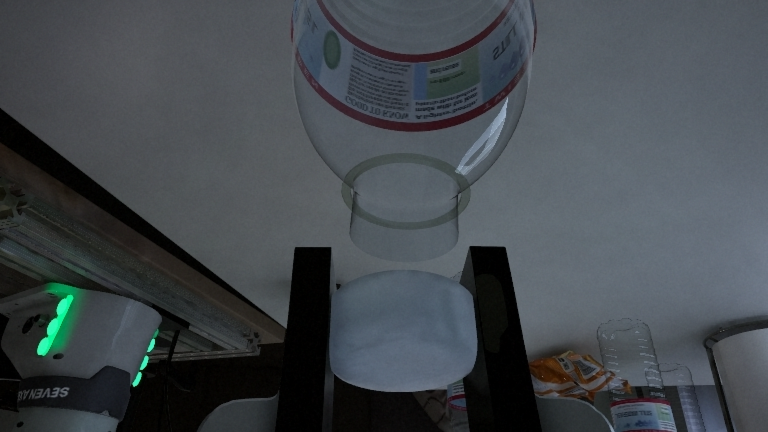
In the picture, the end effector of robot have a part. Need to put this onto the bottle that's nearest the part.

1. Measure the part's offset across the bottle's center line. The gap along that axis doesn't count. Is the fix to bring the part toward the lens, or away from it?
Toward the lens, 2.0 mm.

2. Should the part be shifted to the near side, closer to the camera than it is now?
Yes

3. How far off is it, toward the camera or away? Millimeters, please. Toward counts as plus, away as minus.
-2.0 mm

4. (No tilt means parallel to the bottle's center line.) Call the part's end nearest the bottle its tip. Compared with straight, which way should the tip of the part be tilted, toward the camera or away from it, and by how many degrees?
Toward the camera, 7.1°

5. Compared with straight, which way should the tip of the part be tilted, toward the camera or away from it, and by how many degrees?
Toward the camera, 7.1°

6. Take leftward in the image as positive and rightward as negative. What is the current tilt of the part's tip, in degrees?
3.7°
